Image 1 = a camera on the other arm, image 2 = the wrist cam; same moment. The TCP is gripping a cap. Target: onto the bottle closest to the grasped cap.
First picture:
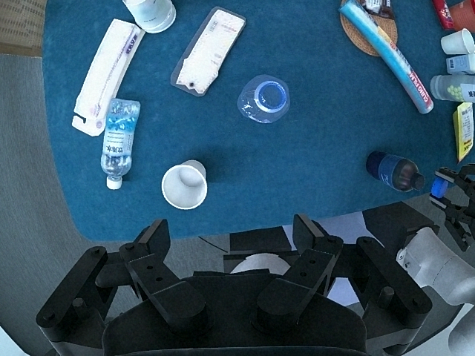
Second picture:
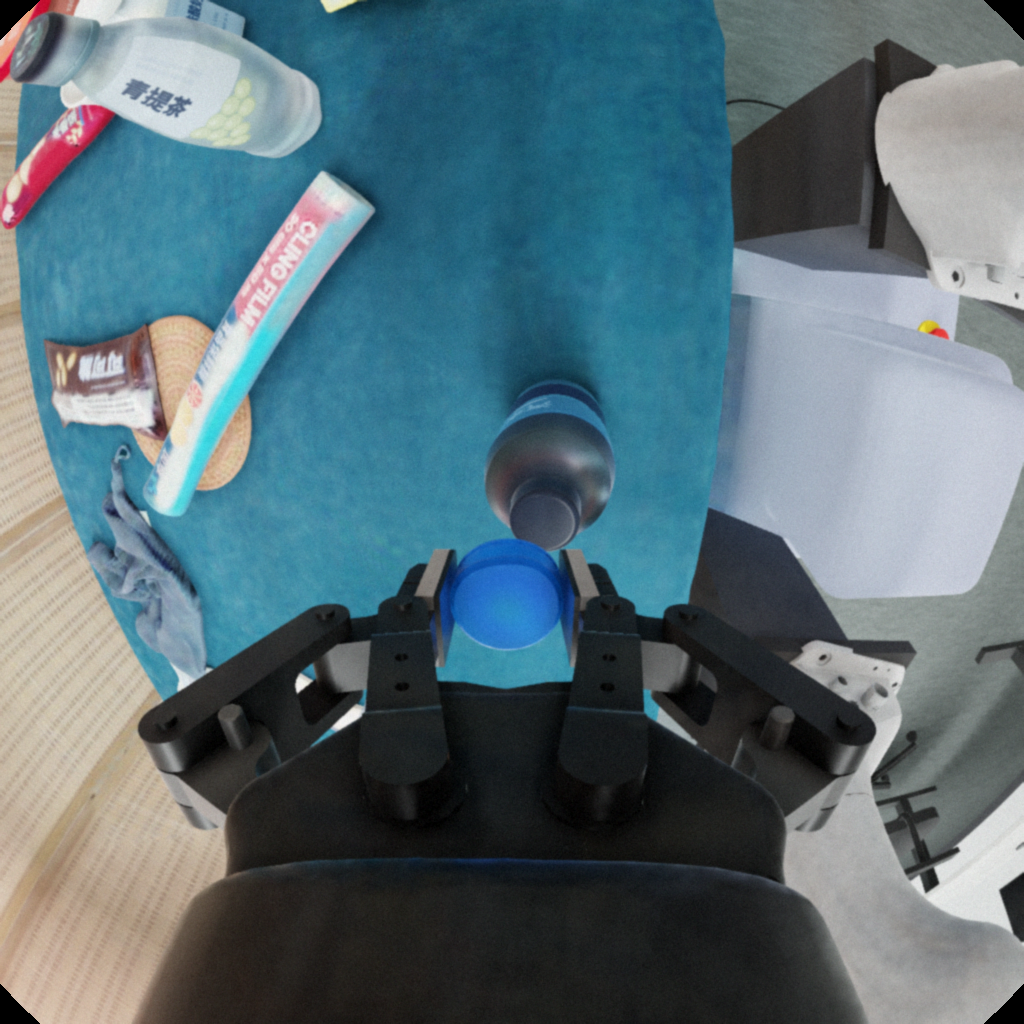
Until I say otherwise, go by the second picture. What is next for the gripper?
Swing the cap's tail end 6° left and 10° farther from the camera, pivoting on its leading end. Move the cap 9.5 mm right and 2.7 mm closer to the camera. Then guide it straight on.
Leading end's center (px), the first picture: [436, 184]
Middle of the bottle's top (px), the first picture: [420, 182]
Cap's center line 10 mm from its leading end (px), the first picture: [441, 187]
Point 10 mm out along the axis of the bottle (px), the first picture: [424, 184]
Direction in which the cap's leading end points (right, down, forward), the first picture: [-0.22, -0.38, 0.90]
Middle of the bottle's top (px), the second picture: [544, 523]
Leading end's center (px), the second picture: [507, 584]
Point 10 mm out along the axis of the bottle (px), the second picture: [542, 536]
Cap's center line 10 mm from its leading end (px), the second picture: [507, 599]
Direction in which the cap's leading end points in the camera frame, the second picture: [-0.01, -0.31, 0.95]
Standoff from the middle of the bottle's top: 38.9 mm
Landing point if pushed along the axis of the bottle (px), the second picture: [519, 526]
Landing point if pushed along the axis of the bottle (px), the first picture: [420, 177]
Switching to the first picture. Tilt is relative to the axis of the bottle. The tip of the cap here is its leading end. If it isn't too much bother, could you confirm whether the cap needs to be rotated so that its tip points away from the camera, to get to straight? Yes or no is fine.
Yes
